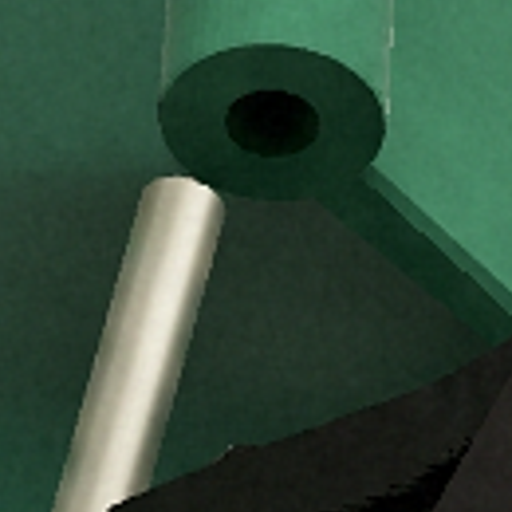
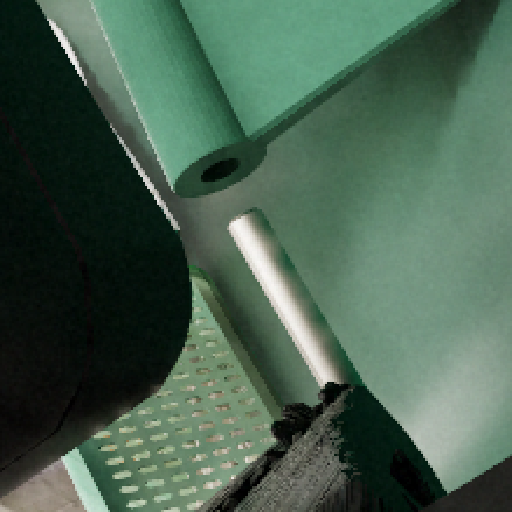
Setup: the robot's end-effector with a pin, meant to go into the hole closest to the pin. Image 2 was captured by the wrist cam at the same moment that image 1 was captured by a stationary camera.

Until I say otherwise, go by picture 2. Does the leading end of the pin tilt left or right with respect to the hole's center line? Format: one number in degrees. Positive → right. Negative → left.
-3.6
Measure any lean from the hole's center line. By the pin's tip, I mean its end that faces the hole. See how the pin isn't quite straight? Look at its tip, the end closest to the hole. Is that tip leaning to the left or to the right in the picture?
Left
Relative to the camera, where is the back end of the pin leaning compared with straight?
Away from the camera
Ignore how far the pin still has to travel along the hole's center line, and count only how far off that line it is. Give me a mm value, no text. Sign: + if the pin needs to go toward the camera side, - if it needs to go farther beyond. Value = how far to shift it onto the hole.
6.1
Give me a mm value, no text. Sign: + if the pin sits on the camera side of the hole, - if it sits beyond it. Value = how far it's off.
-6.1
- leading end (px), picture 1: [185, 198]
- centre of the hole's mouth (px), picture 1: [272, 123]
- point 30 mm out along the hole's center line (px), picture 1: [251, 430]
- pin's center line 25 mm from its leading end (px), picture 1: [107, 475]
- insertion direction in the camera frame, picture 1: [0.09, -0.70, 0.71]
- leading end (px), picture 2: [242, 215]
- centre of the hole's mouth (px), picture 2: [220, 170]
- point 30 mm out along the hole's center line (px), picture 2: [304, 338]
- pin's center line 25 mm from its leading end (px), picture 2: [321, 349]
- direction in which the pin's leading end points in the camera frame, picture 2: [-0.51, -0.84, 0.16]
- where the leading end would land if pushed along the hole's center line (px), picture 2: [226, 183]
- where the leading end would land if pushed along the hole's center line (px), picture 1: [190, 135]
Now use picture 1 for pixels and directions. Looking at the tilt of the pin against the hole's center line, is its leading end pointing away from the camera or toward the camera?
toward
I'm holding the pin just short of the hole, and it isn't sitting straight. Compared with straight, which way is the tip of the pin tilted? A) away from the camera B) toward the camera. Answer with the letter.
B
